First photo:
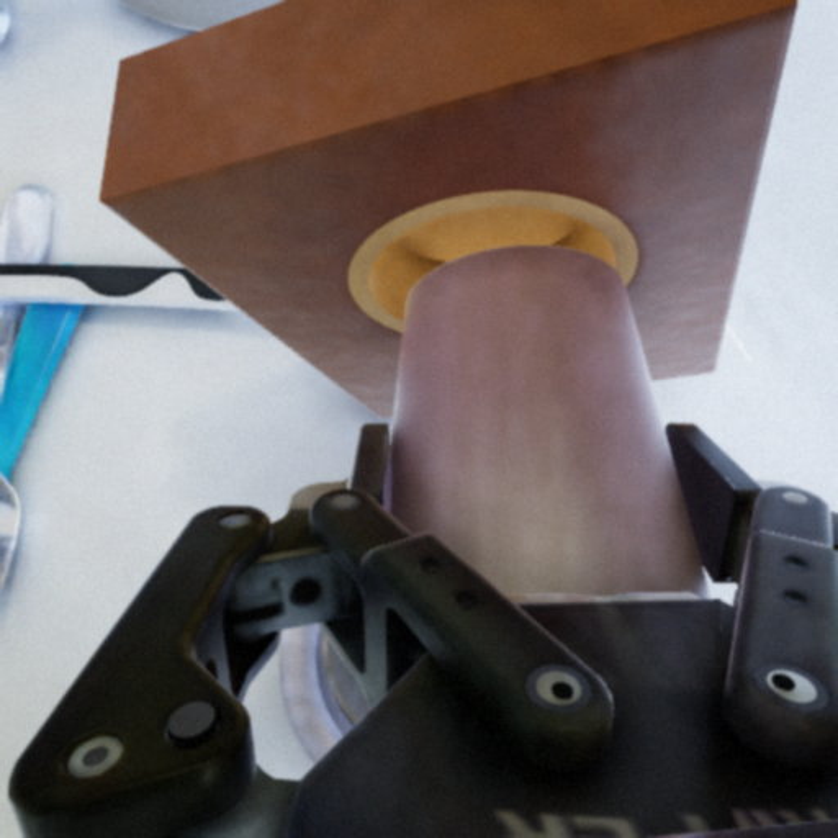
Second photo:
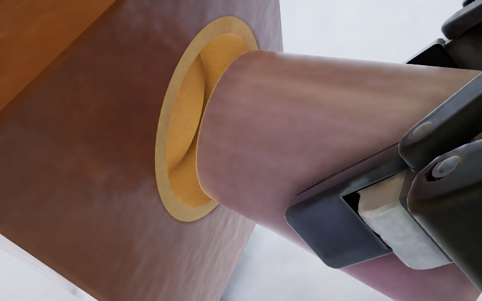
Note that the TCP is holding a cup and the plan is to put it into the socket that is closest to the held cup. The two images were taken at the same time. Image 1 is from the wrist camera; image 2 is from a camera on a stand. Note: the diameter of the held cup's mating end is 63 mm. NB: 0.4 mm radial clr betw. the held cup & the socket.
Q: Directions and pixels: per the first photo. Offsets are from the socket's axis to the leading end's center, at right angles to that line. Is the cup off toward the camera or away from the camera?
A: away from the camera
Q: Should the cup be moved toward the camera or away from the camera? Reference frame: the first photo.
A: toward the camera
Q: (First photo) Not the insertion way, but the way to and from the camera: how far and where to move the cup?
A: 4.0 mm closer to the camera
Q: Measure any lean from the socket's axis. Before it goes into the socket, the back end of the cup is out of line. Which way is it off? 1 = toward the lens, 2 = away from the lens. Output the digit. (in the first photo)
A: 2
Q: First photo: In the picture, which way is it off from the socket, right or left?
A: right
